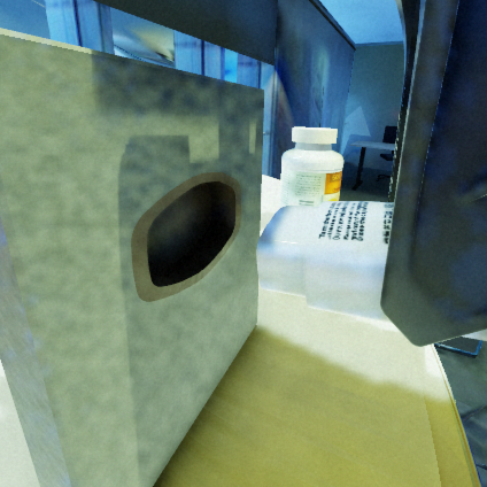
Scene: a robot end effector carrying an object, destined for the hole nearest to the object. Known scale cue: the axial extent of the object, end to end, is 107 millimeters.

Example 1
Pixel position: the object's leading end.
(280, 243)

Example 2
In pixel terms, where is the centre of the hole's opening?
(201, 228)

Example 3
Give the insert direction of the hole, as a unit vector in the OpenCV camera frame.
[-0.91, -0.14, 0.39]

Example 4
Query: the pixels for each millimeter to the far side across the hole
1.8

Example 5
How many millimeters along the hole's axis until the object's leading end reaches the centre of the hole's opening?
17.9 mm

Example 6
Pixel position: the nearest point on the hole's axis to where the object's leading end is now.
(254, 240)

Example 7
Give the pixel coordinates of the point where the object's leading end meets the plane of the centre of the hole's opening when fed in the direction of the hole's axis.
(237, 233)

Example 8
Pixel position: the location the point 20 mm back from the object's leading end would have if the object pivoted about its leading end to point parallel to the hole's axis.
(336, 255)

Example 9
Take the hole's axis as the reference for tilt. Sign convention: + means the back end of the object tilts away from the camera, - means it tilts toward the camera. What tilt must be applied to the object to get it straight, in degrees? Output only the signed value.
+3.6

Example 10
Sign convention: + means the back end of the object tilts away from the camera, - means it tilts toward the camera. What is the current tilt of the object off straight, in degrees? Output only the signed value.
-3.6

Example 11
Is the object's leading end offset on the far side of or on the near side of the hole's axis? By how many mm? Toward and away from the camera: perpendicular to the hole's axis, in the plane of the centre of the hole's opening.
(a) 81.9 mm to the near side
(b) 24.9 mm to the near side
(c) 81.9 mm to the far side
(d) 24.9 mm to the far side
d

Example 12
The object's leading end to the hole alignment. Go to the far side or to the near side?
Near side

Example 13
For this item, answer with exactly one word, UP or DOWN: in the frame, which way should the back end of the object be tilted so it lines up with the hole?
DOWN

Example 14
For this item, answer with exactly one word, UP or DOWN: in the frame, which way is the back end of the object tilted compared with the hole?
UP

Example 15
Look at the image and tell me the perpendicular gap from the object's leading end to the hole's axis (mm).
25.0
